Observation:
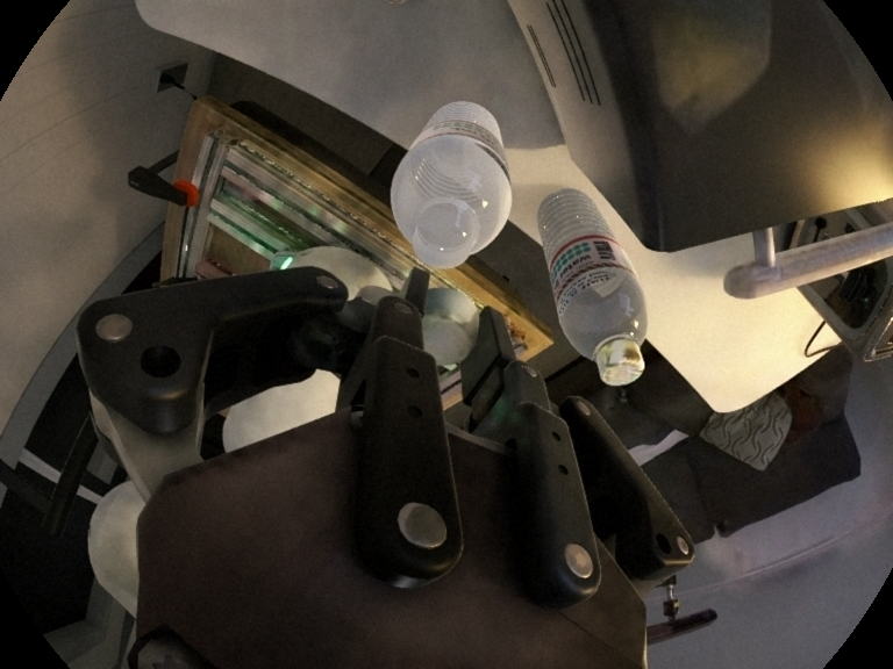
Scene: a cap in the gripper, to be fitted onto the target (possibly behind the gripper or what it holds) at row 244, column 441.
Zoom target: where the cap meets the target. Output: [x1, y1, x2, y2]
[350, 140, 590, 380]
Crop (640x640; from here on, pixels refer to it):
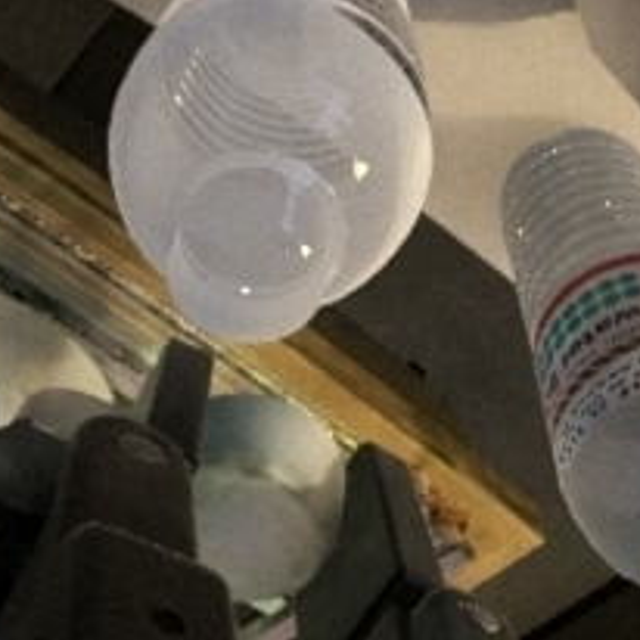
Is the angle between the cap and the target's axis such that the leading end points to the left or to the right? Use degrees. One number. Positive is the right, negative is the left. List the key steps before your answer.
Leading end at [251, 472]
10 mm back along its center line: [239, 518]
If it were straight, that would be at [244, 523]
The difference has a component of 5.7 px to the left
At about 7.41 px/mm, that's 5.7 / 7.41 = 0.8 mm
Its back end leans asin(0.8 / 10) = 5° that way, so its leading end points to the right
Answer: 5
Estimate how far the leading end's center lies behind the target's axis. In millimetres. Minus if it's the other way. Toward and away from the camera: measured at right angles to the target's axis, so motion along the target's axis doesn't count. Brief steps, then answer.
Leading end at [251, 472], target at [245, 279]
Gap along the axis ≈ 23.5 mm
Pushed straight on, it lands at [264, 372]
Its miss has a component of 89.1 px away from the viewer
Scale that way ≈ 5.23 px/mm
Offset = 89.1 / 5.23 = 17.0 mm
Answer: 17.0
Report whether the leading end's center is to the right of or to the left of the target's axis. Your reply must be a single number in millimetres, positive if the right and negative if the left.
5.1
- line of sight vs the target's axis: 32 degrees
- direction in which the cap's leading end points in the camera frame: [0.15, -0.66, 0.74]
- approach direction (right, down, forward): [0.09, -0.73, 0.68]
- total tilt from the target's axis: 6 degrees
